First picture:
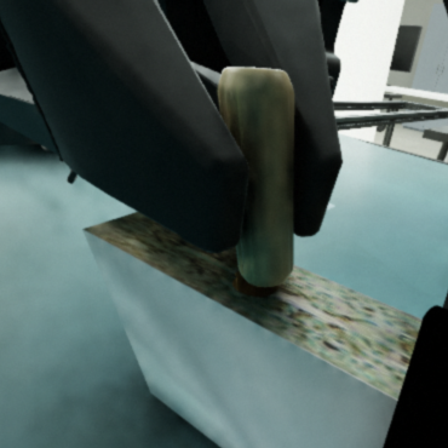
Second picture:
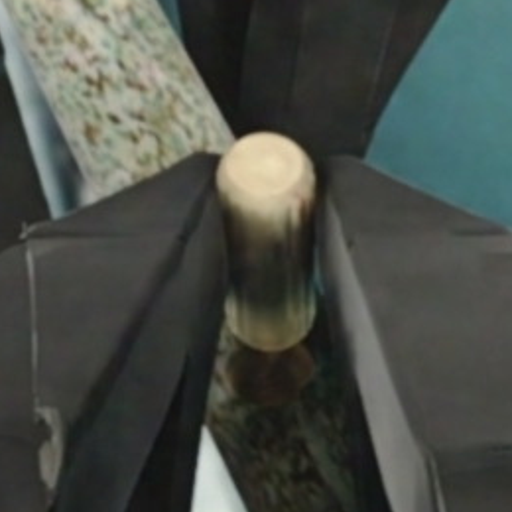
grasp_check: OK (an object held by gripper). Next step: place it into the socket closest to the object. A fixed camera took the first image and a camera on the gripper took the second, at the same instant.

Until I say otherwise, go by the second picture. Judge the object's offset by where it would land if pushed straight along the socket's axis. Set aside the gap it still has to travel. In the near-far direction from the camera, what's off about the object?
It's too far from the camera.
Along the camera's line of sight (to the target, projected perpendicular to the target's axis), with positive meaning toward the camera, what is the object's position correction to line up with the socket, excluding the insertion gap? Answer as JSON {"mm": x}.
{"mm": 3}
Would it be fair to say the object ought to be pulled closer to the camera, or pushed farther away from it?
pulled
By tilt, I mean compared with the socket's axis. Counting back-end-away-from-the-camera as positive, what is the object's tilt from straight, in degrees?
-5.8 degrees
